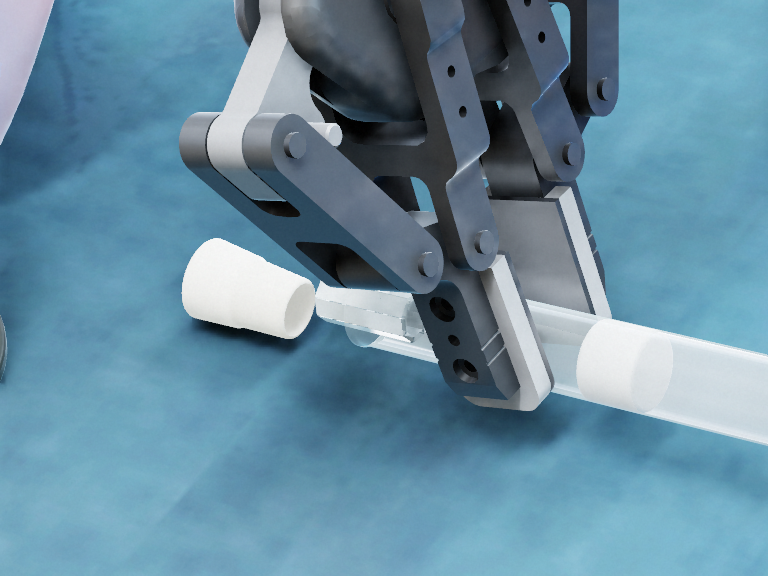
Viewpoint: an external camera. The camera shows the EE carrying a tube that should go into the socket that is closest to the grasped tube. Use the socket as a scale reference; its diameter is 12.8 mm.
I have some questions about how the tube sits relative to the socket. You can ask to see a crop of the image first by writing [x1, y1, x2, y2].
[210, 170, 430, 390]
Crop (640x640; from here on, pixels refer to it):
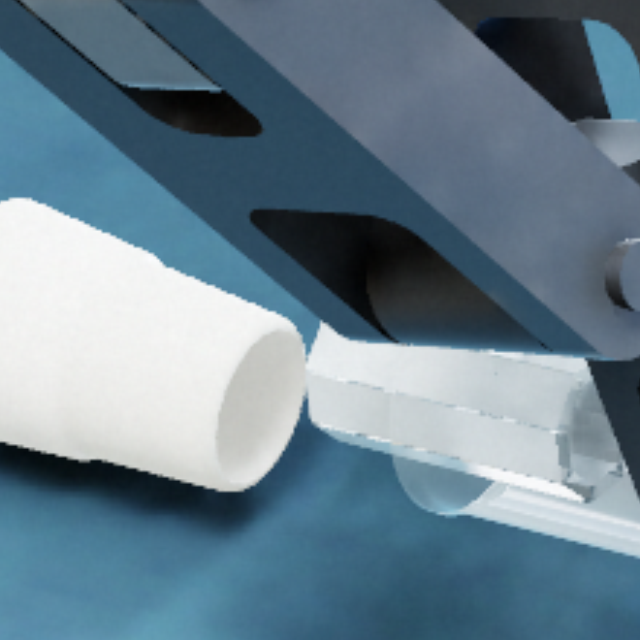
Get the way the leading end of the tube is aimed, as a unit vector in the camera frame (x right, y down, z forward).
[-0.81, -0.19, 0.55]
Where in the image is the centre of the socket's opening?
(260, 406)
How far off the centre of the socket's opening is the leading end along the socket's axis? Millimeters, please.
4.6 mm
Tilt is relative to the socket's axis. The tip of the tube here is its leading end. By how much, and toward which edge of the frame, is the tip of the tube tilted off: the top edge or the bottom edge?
4.2° toward the bottom edge
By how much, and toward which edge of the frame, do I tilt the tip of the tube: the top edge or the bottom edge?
4.2° toward the top edge
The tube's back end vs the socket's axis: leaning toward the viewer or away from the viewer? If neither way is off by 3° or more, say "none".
Toward
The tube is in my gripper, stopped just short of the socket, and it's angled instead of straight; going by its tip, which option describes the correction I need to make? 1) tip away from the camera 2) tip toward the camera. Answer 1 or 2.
2
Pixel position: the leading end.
(350, 365)
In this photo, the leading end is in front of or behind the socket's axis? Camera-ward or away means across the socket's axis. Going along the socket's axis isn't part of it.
Behind
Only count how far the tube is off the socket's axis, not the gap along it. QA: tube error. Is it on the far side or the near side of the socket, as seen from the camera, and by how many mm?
Far side, 3.5 mm
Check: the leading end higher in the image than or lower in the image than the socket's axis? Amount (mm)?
Higher, 5.4 mm
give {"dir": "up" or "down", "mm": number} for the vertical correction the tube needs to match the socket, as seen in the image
{"dir": "down", "mm": 5.4}
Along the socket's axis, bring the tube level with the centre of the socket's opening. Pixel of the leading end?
(302, 349)
